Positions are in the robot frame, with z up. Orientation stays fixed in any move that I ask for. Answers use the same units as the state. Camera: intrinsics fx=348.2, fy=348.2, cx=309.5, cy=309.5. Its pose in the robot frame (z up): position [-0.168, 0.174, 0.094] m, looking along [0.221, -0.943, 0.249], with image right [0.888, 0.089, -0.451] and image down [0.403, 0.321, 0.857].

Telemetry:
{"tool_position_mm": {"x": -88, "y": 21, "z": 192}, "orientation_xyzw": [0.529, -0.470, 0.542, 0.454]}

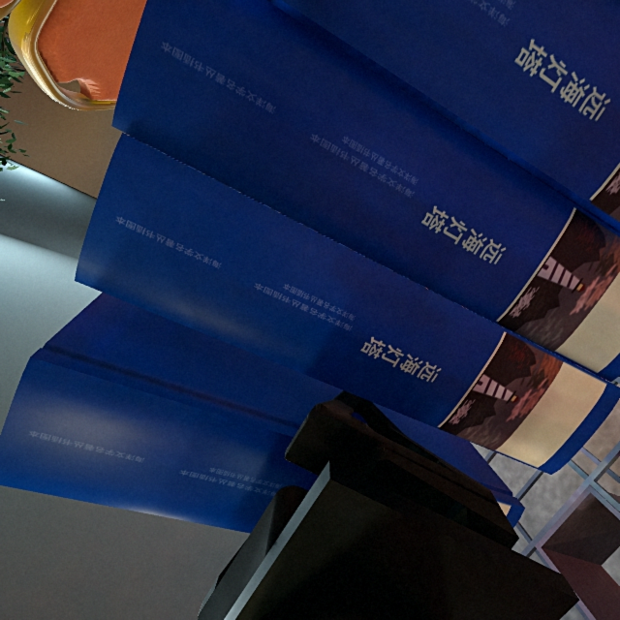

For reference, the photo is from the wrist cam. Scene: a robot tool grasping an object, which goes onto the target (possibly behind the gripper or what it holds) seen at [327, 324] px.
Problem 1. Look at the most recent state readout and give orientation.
[0.529, -0.470, 0.542, 0.454]
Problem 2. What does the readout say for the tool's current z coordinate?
192
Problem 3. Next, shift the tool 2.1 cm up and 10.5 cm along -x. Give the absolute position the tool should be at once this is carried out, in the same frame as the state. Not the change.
{"x": -193, "y": 21, "z": 213}
